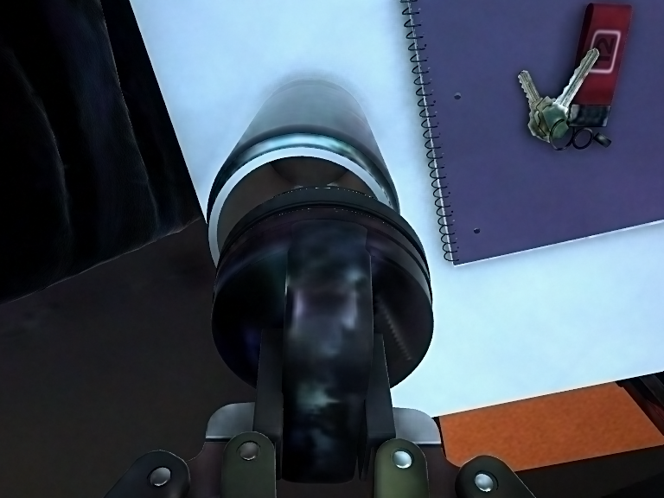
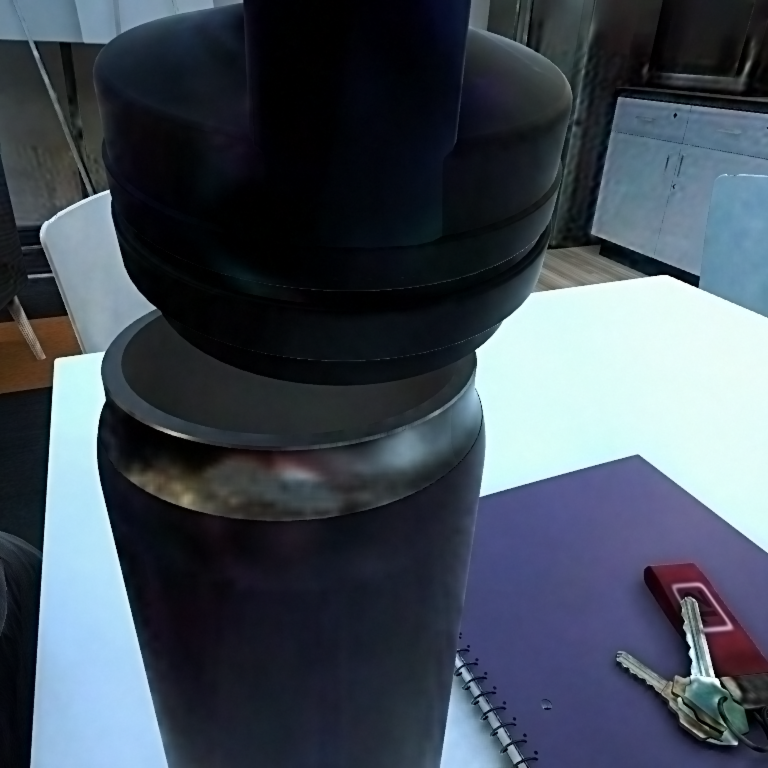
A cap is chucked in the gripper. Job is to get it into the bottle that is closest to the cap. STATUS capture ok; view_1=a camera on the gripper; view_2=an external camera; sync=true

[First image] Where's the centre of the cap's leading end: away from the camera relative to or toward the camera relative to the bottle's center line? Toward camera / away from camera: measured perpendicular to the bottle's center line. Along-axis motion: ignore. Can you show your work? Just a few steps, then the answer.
The first image: leading end at (323, 264), bottle at (302, 239)
The second image: leading end at (336, 267), bottle at (295, 343)
Let g be the gap along the axis, d the offset away from the first image's camera, and s the offset to the right in the first image
s ≈ 8.6 mm
In the first image it looks 8.7 mm out along the axis: 0.38 g + 0.93 d - 0.05 s = 8.7
In the second image it looks 14.7 mm out along the axis: 0.9 g - 0.43 d - 0.01 s = 14.7
Solving: g = 17.7 mm, d = 2.6 mm
So: Away
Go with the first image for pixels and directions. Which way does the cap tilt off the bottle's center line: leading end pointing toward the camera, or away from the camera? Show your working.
Leading end at (323, 264)
50 mm back along its center line: (322, 363)
If it were straight, that would be at (323, 334)
The difference has a component of 31.3 px away from the camera
At about 2.79 px/mm, that's 31.3 / 2.79 = 11.2 mm
Its tail end leans asin(11.2 / 50) = 13° that way, so its leading end points toward the camera
So: Toward
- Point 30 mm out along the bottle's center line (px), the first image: (299, 271)
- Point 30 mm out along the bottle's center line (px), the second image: (290, 201)
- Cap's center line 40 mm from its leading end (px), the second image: (340, 44)
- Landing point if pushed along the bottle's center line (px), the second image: (336, 347)
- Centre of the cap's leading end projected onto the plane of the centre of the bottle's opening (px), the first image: (323, 246)
